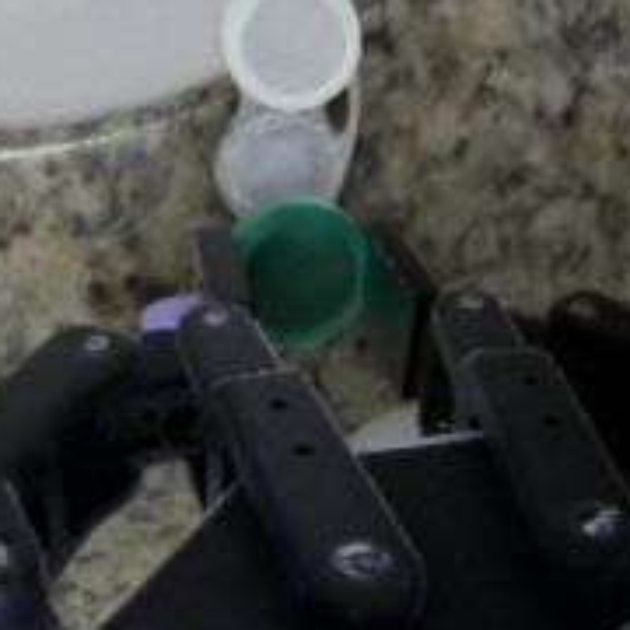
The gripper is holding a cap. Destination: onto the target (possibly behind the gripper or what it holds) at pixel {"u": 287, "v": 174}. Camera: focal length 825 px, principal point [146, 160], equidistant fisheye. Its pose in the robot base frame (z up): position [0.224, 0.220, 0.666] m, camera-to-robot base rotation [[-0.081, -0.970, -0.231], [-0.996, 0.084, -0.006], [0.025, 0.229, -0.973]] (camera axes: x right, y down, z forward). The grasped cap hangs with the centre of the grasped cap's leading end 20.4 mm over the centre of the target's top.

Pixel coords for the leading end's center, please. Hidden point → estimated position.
[292, 263]
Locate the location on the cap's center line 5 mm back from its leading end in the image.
[296, 272]
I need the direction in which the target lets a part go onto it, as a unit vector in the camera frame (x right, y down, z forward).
[-0.03, -0.23, 0.97]
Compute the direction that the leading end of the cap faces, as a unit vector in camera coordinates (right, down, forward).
[-0.02, -0.23, 0.97]
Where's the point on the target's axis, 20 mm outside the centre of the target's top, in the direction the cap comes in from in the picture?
[305, 198]
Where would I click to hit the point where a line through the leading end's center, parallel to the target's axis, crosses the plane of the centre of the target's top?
[275, 233]
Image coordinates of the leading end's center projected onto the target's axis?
[305, 199]
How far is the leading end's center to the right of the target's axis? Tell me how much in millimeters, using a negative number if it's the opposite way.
-2.2
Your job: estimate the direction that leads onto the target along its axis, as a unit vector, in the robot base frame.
[0.00, 0.00, -1.00]
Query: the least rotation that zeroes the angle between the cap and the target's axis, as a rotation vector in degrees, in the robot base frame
[0, 0, 0]
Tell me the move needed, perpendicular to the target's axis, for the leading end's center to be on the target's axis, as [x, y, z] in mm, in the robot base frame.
[13.8, -3.3, 0.0]
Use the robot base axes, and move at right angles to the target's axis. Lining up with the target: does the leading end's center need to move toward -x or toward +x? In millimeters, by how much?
13.8 mm +x
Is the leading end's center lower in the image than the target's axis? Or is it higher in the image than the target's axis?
lower
